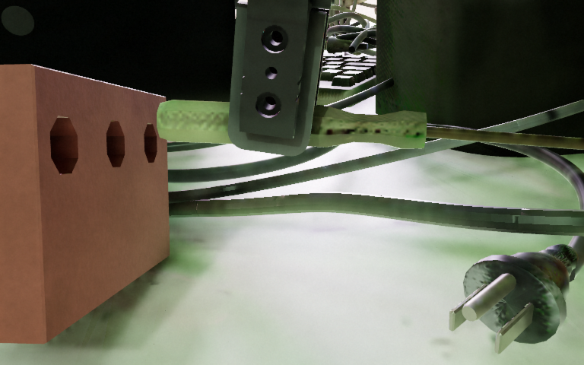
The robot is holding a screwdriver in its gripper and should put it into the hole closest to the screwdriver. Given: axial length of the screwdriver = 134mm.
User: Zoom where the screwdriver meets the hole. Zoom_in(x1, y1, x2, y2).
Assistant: zoom_in(70, 40, 270, 240)
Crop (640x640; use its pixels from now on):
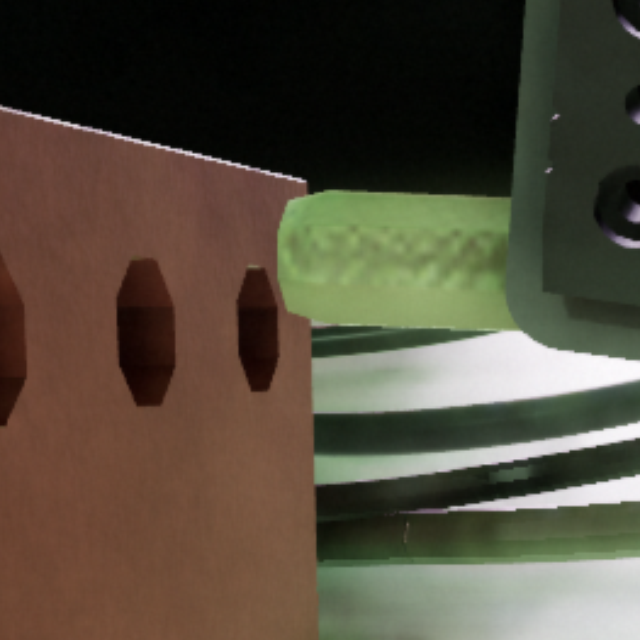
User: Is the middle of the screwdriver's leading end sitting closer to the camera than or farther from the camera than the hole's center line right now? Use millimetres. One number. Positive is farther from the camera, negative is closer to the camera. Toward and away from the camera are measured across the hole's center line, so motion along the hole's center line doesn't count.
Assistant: 7.6
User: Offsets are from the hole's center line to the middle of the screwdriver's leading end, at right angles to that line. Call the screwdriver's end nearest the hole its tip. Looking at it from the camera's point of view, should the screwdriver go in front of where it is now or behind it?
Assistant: front
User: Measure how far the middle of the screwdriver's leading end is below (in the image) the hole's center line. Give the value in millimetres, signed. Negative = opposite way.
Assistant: -6.5
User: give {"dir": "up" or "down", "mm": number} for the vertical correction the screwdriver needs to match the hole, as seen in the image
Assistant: {"dir": "down", "mm": 6.5}
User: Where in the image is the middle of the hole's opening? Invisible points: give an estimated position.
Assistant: (147,331)
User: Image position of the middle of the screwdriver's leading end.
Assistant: (294,257)
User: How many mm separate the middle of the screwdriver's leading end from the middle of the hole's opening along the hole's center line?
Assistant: 11.1 mm
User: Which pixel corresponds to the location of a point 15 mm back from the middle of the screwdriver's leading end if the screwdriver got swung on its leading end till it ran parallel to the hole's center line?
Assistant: (455,256)
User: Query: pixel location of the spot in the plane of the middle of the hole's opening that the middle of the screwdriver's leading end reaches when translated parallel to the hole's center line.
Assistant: (177,258)
